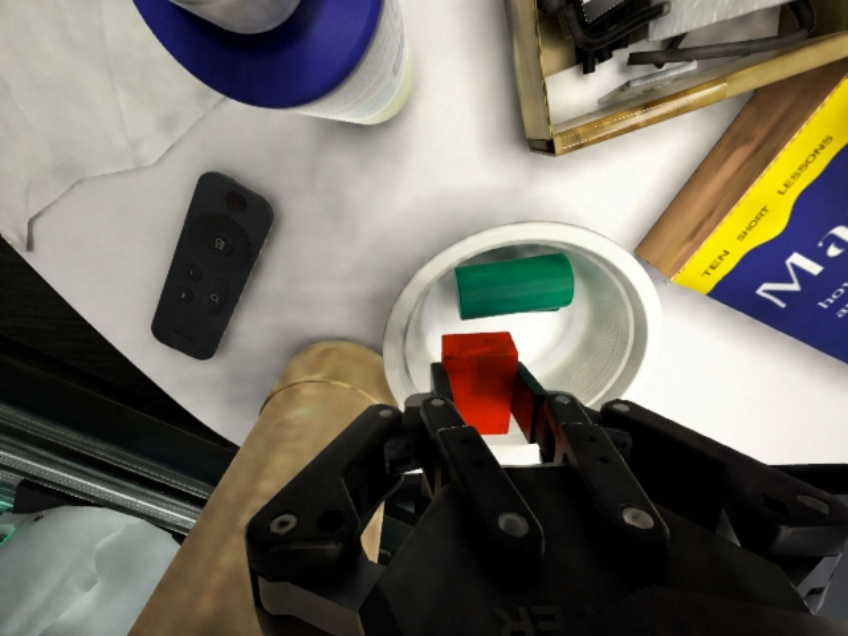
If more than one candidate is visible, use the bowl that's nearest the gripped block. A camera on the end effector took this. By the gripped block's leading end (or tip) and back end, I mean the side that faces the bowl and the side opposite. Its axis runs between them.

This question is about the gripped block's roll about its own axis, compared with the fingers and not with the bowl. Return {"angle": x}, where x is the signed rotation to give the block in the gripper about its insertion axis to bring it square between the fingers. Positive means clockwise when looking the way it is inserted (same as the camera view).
{"angle": 2}
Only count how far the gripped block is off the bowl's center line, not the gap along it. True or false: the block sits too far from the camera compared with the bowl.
False
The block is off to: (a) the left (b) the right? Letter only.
a
